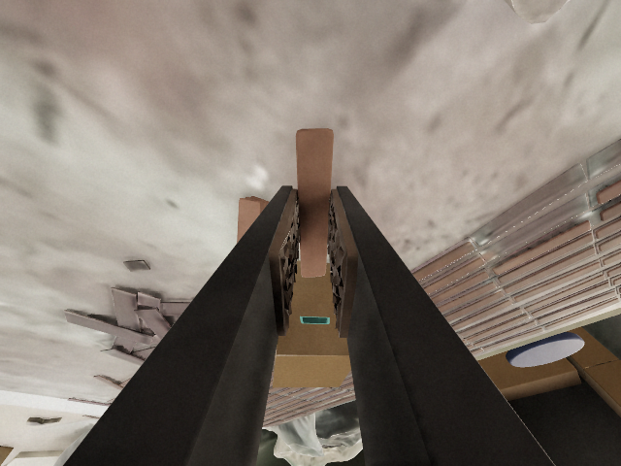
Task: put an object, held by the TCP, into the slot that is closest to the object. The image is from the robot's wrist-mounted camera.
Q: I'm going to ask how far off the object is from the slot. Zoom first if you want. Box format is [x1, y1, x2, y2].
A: [250, 210, 410, 370]
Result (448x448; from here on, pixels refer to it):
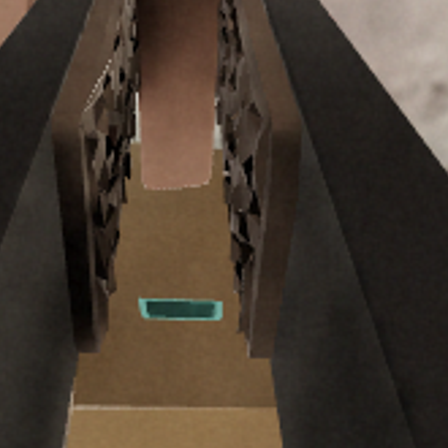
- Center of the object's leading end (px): [177, 188]
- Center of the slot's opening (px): [181, 309]
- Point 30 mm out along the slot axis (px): [210, 215]
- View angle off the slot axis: 32°
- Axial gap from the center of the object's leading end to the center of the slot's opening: 32 mm
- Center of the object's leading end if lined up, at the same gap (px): [212, 208]
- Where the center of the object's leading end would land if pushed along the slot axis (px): [152, 289]
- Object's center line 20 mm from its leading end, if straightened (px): [197, 101]
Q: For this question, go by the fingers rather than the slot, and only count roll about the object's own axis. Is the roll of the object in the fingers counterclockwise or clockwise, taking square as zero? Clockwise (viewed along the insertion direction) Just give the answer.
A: Counterclockwise
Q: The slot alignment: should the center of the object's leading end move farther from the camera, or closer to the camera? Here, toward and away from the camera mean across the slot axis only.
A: Closer
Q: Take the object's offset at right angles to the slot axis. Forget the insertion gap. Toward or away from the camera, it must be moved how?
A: Toward the camera
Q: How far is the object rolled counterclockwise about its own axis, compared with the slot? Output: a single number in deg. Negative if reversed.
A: 4
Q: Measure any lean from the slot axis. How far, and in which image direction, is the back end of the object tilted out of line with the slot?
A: 9° to the left
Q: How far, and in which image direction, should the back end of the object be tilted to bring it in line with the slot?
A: 9° to the right
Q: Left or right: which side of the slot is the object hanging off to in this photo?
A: left
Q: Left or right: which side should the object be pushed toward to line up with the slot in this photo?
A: right
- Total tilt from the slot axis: 9°
